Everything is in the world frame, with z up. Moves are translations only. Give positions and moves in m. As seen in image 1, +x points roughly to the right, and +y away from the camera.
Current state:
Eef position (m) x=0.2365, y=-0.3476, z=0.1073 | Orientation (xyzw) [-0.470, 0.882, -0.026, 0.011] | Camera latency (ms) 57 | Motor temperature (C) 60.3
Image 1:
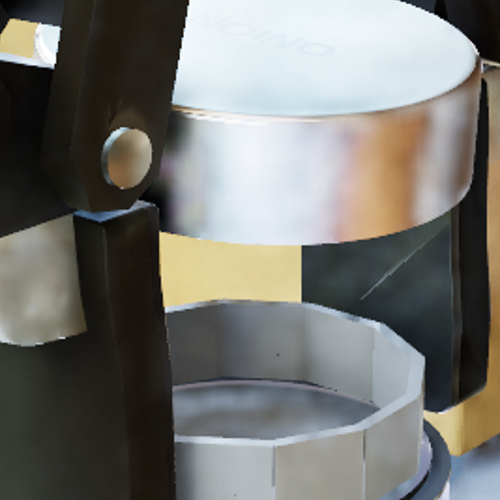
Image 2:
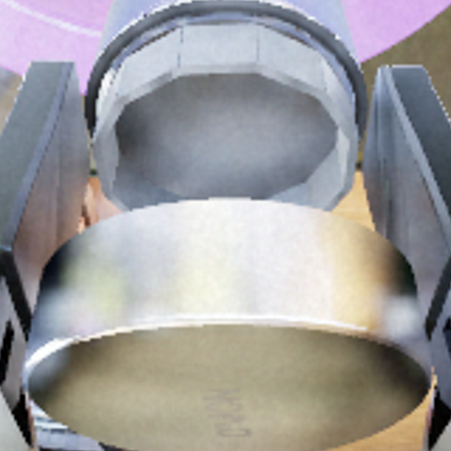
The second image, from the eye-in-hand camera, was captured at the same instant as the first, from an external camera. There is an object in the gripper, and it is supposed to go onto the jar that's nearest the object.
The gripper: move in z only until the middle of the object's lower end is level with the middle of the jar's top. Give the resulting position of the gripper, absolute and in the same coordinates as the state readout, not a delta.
x=0.2365, y=-0.3476, z=0.0846
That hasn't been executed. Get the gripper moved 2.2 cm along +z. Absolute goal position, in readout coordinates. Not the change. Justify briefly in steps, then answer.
Now at x=0.2365, y=-0.3476, z=0.1073
Move by x=0.0000, y=0.0000, z=0.0220
x: 0.2365 + 0.0000 = 0.2365
y: -0.3476 + 0.0000 = -0.3476
z: 0.1073 + 0.0220 = 0.1293
Answer: x=0.2365, y=-0.3476, z=0.1293
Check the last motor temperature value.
60.3 C
